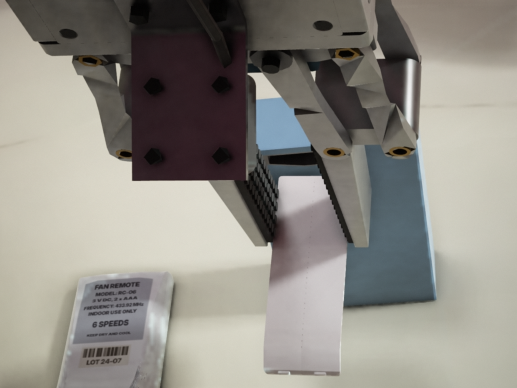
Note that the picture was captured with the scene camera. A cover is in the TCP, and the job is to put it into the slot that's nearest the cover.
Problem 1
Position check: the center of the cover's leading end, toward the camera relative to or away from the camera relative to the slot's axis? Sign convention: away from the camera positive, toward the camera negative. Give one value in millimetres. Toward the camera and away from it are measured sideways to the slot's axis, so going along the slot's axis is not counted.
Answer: -0.3
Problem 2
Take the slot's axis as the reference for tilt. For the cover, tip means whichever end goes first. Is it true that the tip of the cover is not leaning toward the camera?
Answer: No
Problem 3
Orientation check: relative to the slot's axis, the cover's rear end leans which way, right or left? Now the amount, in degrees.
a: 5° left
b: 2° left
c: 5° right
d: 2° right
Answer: b
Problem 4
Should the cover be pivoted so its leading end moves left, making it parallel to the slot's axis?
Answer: yes
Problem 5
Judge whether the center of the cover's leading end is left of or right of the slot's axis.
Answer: right
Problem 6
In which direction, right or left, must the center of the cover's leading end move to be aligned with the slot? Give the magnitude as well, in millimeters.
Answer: left, 2.7 mm
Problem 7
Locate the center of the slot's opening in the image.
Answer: (308, 158)
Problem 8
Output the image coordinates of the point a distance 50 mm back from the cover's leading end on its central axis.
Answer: (305, 315)
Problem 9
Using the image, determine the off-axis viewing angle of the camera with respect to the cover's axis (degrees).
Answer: 67°
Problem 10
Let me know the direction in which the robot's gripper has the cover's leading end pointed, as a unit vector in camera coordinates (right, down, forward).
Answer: [0.08, -0.92, 0.38]
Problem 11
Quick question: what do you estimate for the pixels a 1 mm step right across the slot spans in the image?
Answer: 2.9
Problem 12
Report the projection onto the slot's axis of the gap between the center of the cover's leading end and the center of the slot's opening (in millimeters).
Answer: 9.0 mm
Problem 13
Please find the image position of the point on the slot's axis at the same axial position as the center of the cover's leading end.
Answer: (307, 177)
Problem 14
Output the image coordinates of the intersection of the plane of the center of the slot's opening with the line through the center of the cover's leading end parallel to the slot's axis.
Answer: (316, 158)
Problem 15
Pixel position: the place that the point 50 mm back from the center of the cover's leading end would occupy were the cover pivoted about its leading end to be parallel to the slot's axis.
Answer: (311, 289)
